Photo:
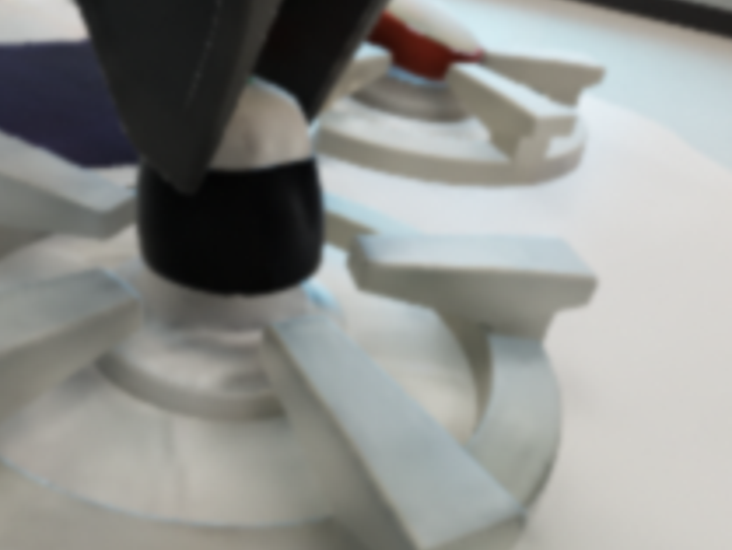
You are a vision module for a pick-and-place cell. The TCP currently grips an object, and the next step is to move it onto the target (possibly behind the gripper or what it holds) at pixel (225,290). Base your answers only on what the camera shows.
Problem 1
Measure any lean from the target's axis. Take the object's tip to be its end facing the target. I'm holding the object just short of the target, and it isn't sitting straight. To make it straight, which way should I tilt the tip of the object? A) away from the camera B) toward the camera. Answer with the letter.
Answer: A
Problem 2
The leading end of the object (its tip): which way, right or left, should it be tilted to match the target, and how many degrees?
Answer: Left, 6°
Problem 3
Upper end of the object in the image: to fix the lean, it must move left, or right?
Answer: right
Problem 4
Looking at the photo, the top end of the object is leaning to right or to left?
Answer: left
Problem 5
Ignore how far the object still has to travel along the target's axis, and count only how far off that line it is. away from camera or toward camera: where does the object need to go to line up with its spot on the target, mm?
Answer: away from camera, 6 mm
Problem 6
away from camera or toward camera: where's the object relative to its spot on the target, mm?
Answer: toward camera, 6 mm
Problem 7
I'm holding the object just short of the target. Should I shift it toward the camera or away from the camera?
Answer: I should shift it away from the camera.
